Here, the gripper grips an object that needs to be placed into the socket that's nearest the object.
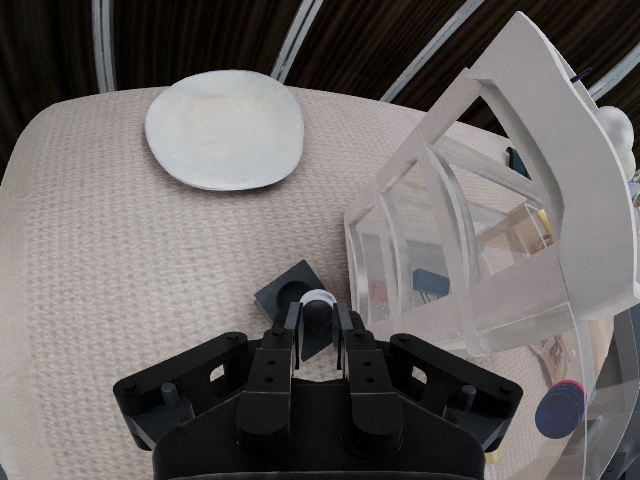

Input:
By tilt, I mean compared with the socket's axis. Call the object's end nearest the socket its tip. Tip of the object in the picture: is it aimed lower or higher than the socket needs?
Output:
higher
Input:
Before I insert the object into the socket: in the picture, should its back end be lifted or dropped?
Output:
Lifted
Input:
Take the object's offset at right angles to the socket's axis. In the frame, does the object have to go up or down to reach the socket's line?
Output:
It has to go up in the frame.
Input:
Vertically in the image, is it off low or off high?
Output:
Low
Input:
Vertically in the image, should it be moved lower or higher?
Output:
Higher
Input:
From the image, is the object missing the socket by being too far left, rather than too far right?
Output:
No
